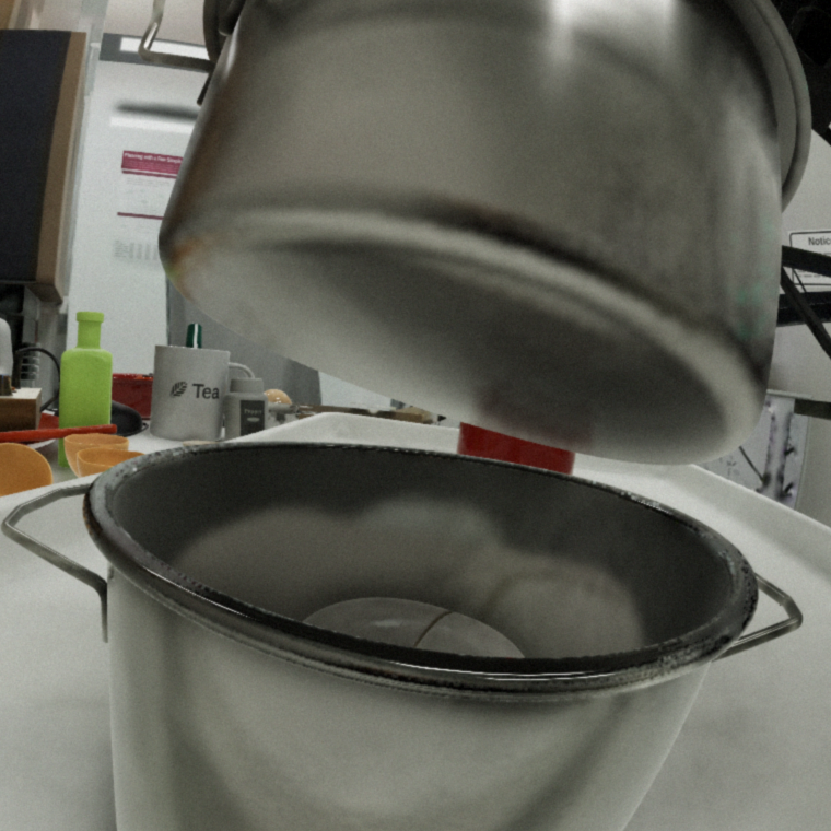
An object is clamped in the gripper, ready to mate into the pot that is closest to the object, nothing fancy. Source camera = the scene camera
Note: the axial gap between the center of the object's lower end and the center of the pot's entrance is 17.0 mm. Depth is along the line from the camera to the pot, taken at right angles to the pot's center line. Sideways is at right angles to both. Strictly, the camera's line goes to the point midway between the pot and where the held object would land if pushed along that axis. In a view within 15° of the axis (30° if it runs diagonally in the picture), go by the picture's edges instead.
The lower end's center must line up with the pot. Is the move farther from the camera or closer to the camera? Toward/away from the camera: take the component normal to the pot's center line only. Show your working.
Lower end at [445, 380], pot at [430, 497]
Gap along the axis ≈ 17.0 mm
Pushed straight in, it lands at [431, 499]
Its miss has a component of 2.5 px closer to the camera
Scale that way ≈ 1.55 px/mm
Offset = 2.5 / 1.55 = 1.6 mm
=> farther

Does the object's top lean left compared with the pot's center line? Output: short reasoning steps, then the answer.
Lower end at [445, 380]
50 mm back along its center line: [504, 101]
If it were straight, that would be at [445, 59]
The difference has a component of 58.2 px right
At about 6.05 px/mm, that's 58.2 / 6.05 = 9.6 mm
Its top leans asin(9.6 / 50) = 11° that way, so its lower end points left
=> no

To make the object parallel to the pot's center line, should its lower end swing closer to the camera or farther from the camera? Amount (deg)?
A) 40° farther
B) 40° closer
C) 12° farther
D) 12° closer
C

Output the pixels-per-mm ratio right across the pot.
6.7
